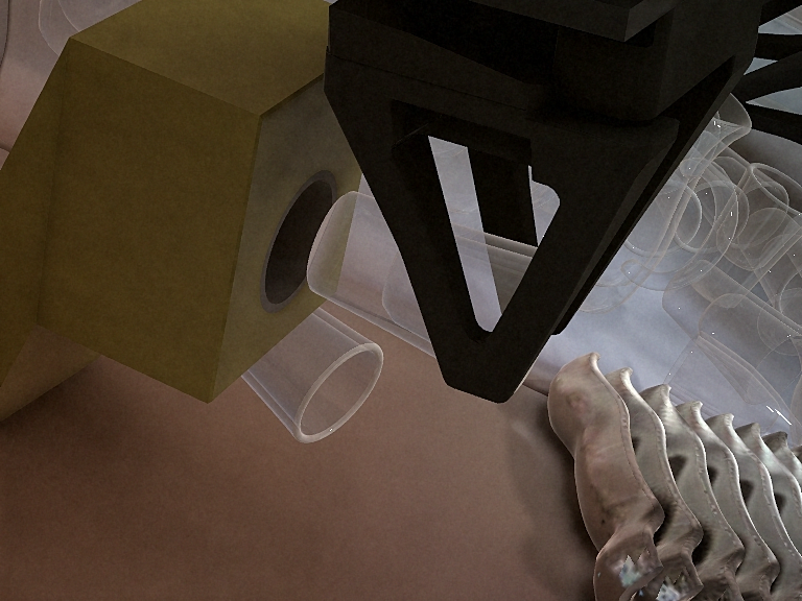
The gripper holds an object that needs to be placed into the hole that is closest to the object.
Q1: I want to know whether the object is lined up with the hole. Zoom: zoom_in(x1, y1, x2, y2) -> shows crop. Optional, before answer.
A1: zoom_in(190, 20, 570, 400)
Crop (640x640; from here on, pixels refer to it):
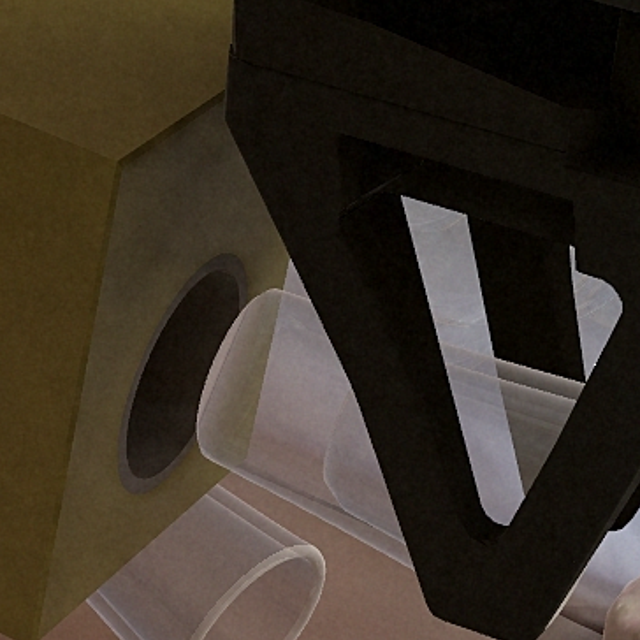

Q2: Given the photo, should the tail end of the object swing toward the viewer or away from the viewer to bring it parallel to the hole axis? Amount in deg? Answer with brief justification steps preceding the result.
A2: If it were straight, the object would be seen about 71° from end-on
It's seen about 73° from end-on
Its tail end leans 73 - 71 = 2° away from the viewer, so its leading end points toward the viewer
Answer: toward, 2°
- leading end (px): (237, 371)
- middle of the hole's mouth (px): (183, 374)
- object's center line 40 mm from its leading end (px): (508, 486)
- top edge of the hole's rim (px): (228, 270)
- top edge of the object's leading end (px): (273, 286)
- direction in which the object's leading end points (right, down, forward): [-0.89, -0.38, 0.25]
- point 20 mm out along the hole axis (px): (315, 431)
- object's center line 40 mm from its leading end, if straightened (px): (506, 486)
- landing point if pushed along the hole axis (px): (194, 352)
